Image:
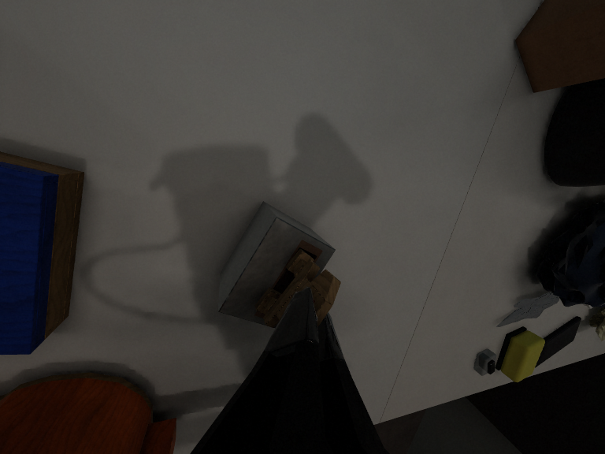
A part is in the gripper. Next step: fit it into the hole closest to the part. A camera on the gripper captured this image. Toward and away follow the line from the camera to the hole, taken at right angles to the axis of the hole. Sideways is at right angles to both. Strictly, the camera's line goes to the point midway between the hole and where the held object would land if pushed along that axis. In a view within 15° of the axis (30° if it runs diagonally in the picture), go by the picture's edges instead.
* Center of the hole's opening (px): (288, 282)
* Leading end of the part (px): (283, 280)
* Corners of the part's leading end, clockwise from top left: (299, 248), (311, 256), (267, 312), (254, 305)
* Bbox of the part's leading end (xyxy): [254, 248, 311, 312]
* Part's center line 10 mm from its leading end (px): (288, 288)
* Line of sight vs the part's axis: 35°
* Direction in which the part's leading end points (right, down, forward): [-0.39, -0.26, 0.88]
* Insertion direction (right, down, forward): [-0.33, -0.29, 0.90]
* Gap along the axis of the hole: 3.4 mm
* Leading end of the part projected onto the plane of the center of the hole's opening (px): (282, 277)
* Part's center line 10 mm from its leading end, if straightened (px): (287, 289)
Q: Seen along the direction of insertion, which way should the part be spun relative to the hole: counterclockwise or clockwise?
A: It should be spun counterclockwise.
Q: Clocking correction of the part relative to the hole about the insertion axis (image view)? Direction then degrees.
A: CCW 9 deg
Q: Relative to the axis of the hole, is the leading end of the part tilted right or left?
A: Left
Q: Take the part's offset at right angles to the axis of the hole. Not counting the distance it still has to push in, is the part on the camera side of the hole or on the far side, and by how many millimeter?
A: On the camera side, 6.0 mm.
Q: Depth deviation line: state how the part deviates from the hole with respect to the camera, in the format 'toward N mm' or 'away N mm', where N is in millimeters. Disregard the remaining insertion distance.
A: toward 6.0 mm
